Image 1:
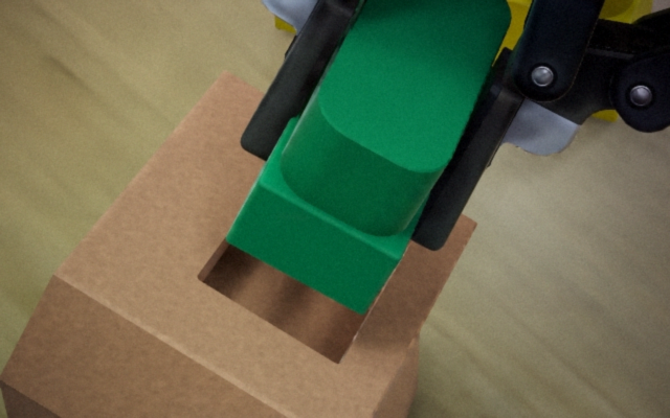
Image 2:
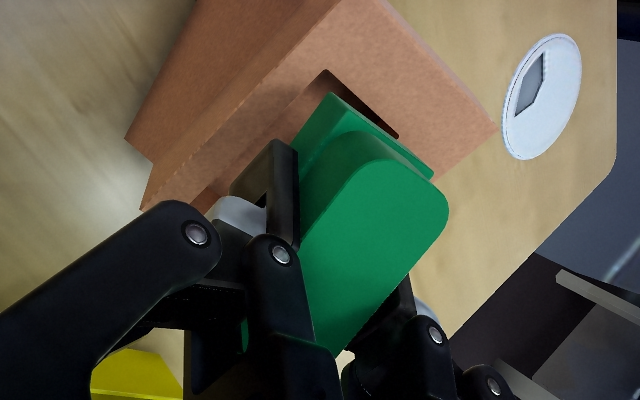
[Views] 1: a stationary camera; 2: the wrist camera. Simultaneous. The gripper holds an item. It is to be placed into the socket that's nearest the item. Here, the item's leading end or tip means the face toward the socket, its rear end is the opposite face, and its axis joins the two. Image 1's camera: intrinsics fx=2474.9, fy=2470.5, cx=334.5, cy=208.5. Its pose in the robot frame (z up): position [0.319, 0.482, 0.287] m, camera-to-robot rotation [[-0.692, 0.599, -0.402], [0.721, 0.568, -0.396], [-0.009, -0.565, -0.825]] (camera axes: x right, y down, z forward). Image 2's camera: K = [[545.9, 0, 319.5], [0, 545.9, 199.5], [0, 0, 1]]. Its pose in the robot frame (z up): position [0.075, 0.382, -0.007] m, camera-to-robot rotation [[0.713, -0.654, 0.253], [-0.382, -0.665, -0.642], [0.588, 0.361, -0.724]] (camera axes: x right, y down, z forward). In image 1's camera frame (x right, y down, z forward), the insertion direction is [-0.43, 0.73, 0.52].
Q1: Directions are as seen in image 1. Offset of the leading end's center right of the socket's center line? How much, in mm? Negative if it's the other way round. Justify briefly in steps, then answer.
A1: Leading end at (342, 177), socket at (316, 247)
Gap along the axis ≈ 19.4 mm
Pushed straight in, it lands at (302, 246)
Its miss has a component of 12.4 px left
Scale that way ≈ 4.8 px/mm
Offset = 12.4 / 4.8 = 2.6 mm
Answer: -2.6
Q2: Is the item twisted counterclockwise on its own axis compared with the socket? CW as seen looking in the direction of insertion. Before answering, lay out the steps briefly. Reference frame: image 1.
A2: Across its leading end, its midline runs from (275, 141) to (409, 214)
Matched to the socket, that would run from (278, 137) to (407, 218)
So it's rolled about 5° counterclockwise
Answer: yes
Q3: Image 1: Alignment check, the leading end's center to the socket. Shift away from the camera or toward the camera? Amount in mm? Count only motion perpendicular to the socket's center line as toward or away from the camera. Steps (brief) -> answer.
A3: Image 1: leading end at (342, 177), socket at (316, 247)
Image 2: leading end at (305, 207), socket at (291, 171)
Let g be the gap along the axis, d the offset away from image 1's camera, and s the offset to the right in image 1
s ≈ -2.6 mm
In image 1 it looks 15.1 mm out along the axis: 0.84 g + 0.54 d = 15.1
In image 2 it looks 3.4 mm across the axis (right is positive): -0.7 d - 0.71 s = 3.4
Solving: g = 19.4 mm, d = -2.2 mm
Answer: away, 2.2 mm
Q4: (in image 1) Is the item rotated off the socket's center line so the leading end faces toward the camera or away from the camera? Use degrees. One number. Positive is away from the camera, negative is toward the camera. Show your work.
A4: Leading end at (342, 177)
30 mm back along its center line: (400, 83)
If it were straight, that would be at (408, 65)
The difference has a component of 16.7 px toward the camera
At about 2.4 px/mm, that's 16.7 / 2.4 = 7.0 mm
Its rear end leans asin(7.0 / 30) = 13° that way, so its leading end points away from the camera
Answer: 13
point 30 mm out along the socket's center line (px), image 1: (379, 140)
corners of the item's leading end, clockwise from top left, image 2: (329, 90), (410, 149), (285, 306), (200, 264)
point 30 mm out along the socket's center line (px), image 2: (295, 230)
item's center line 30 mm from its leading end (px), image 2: (330, 259)
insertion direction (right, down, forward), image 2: [-0.08, -0.58, 0.81]
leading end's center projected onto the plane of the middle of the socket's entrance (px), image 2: (301, 171)
